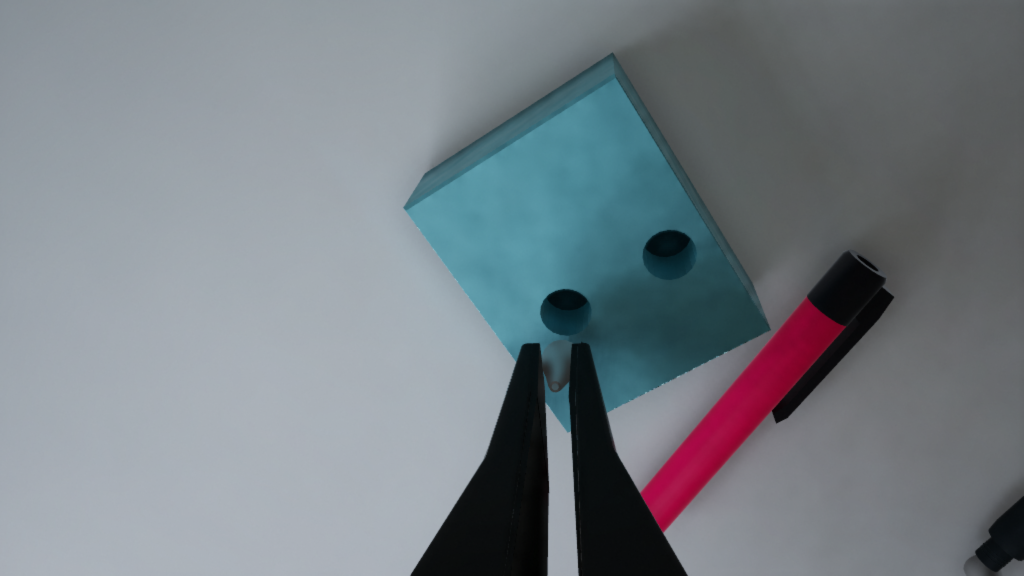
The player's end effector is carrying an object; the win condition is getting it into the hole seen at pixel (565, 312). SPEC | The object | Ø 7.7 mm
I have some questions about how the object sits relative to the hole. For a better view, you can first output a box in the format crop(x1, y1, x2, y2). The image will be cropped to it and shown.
crop(440, 220, 670, 450)
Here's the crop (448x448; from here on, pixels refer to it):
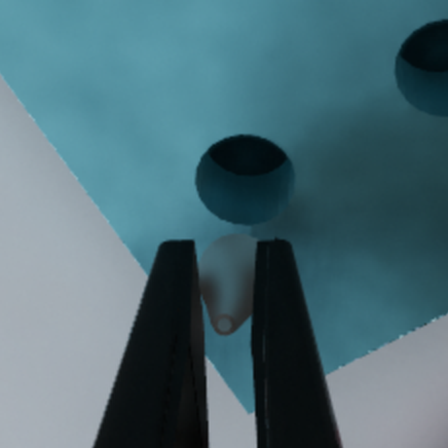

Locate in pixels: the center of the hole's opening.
(245, 180)

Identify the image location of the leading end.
(237, 272)

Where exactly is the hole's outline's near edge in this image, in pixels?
(249, 134)

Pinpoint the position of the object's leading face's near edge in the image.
(241, 233)

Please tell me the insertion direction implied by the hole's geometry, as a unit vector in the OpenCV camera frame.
[0.09, -0.40, 0.91]

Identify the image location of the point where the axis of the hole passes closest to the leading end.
(243, 199)

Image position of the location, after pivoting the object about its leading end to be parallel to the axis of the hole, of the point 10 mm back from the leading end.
(233, 323)

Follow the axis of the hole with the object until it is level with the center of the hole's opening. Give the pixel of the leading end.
(239, 252)

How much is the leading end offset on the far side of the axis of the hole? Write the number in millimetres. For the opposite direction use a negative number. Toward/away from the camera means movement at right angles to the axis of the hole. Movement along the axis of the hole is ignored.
8

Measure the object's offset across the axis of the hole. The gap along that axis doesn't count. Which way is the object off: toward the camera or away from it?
Away from the camera, 8 mm.

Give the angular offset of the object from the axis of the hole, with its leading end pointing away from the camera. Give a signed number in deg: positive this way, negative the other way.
15
